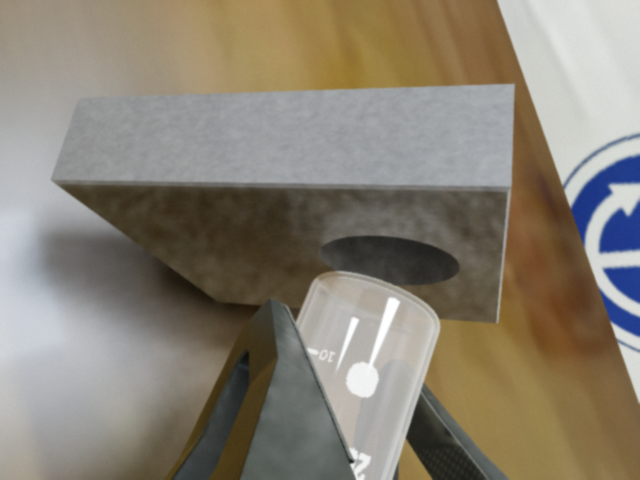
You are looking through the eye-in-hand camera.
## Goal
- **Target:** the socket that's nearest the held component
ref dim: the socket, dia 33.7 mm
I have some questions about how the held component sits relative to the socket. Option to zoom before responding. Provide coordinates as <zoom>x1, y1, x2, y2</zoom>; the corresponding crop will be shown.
<zoom>230, 160, 530, 460</zoom>
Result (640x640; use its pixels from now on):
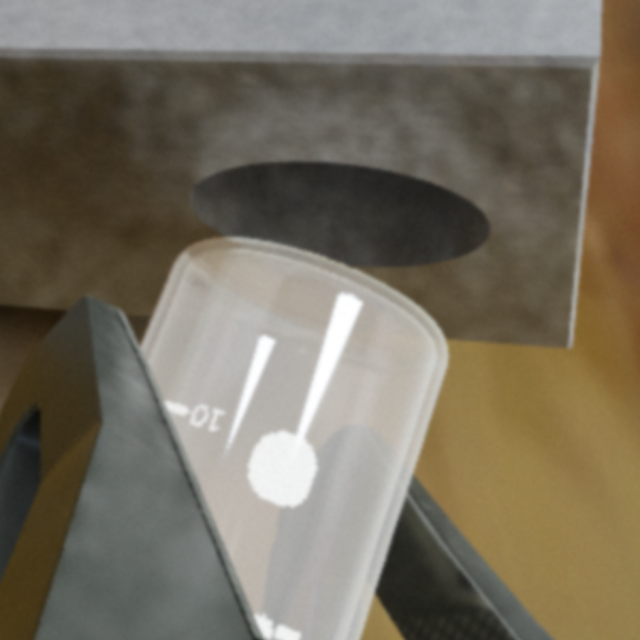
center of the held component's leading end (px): [316, 290]
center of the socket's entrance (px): [337, 219]
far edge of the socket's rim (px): [331, 264]
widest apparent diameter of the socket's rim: 302 px
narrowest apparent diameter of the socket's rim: 101 px
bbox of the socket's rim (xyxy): [189, 161, 490, 267]
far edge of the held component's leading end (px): [313, 324]
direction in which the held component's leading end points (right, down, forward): [0.36, -0.88, 0.32]
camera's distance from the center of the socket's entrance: 14.3 cm
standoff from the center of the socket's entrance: 8 mm
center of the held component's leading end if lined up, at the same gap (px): [330, 285]
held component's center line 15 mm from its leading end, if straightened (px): [302, 422]
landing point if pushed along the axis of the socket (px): [324, 225]

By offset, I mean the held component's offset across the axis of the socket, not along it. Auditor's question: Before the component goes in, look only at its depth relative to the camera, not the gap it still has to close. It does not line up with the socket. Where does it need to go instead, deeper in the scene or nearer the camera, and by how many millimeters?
Nearer the camera, 3 mm

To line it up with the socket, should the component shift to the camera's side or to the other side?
the camera's side

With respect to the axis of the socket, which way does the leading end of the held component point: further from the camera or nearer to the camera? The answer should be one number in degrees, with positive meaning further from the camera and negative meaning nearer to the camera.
-0.2

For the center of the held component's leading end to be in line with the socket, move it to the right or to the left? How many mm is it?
1 mm right

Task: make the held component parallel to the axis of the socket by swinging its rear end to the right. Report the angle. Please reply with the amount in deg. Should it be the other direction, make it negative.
+12.9
